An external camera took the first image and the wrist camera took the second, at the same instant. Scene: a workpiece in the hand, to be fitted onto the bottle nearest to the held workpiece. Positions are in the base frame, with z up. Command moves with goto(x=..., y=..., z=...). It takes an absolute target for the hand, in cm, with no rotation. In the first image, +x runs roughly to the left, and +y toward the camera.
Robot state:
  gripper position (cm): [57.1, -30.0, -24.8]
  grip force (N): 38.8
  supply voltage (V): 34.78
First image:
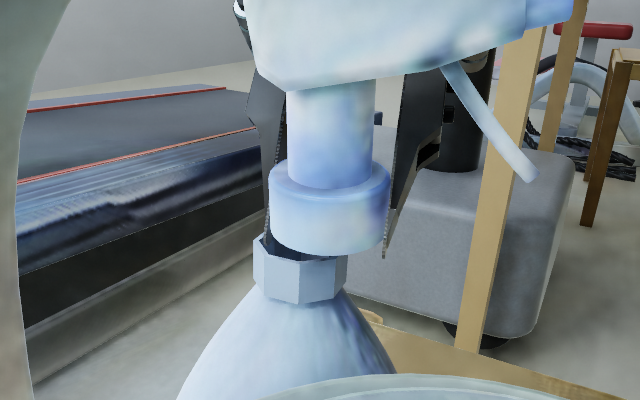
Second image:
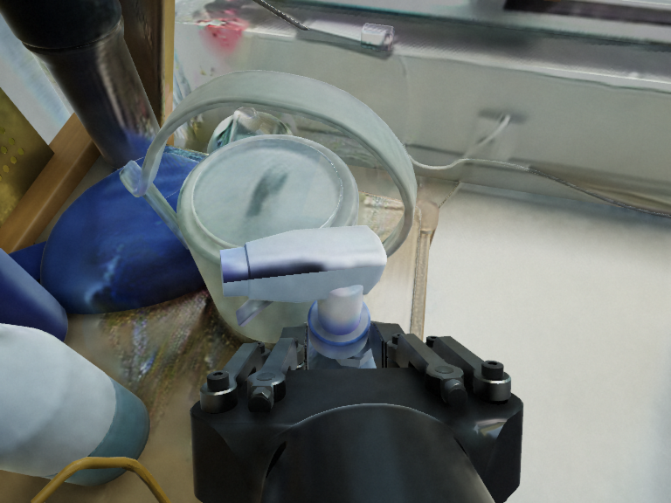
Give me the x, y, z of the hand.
[57.1, -30.0, -24.8]
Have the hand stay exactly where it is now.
goto(x=57.1, y=-30.0, z=-24.8)
